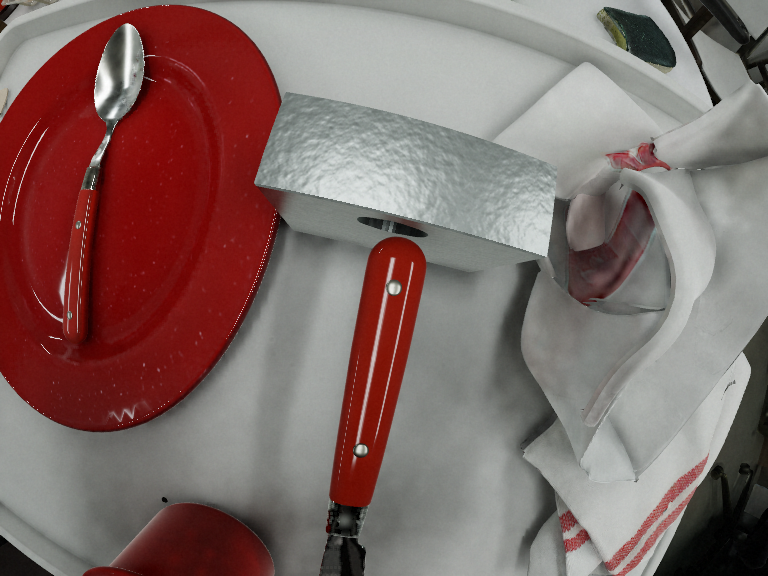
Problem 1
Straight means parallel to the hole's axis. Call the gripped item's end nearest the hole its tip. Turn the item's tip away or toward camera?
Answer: toward
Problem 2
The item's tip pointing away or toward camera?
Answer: away
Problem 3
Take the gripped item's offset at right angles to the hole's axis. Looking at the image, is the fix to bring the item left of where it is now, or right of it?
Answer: The fix is to bring it left.
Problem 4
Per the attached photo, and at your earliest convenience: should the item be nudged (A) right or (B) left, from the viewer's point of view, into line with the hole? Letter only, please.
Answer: B
